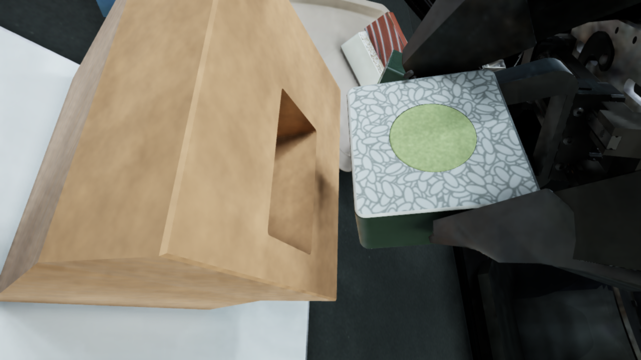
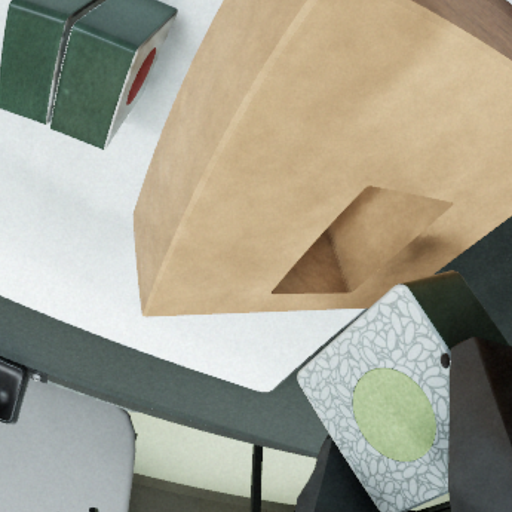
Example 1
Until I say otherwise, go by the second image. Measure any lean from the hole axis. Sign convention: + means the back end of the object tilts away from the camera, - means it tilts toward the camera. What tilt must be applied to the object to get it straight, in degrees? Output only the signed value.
-6.6

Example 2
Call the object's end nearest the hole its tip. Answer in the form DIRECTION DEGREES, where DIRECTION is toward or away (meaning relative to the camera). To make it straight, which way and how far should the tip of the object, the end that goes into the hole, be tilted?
away 6.6

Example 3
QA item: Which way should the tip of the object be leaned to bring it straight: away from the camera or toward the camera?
The tip should be leaned 6.6° away from the camera.

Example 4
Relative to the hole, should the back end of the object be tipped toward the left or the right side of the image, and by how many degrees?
Toward the left side, 12.8 degrees

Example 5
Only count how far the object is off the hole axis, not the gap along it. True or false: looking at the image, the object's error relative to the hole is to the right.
False

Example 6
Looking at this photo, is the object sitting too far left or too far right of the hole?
It's sitting too far left.

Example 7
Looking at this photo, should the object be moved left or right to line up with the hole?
It should be moved right.
